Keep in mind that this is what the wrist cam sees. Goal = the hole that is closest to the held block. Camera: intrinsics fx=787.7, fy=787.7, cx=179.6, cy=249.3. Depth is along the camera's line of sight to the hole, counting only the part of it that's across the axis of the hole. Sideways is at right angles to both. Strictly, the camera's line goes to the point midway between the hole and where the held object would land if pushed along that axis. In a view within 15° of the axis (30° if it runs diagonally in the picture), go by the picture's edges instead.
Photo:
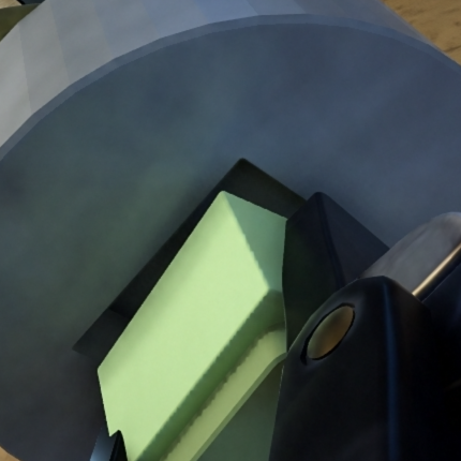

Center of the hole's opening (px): (248, 310)
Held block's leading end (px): (251, 319)
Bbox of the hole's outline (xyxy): [70, 156, 416, 428]
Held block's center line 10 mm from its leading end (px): (273, 370)
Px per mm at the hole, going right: 6.9
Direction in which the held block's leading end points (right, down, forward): [-0.21, -0.58, 0.79]
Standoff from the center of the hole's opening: 5.0 mm
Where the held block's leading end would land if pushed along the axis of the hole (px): (241, 296)

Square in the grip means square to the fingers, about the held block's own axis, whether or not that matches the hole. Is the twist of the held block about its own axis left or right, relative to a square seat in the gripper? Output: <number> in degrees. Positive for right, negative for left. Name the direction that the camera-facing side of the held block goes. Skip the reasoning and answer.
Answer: -8

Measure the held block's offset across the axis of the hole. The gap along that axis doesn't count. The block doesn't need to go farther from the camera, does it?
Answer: Yes, it does.

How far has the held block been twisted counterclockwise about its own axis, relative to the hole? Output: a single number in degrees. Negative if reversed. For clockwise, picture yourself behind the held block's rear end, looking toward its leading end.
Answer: 8

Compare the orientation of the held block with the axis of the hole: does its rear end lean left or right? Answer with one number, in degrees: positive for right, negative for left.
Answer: 0
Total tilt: 0°
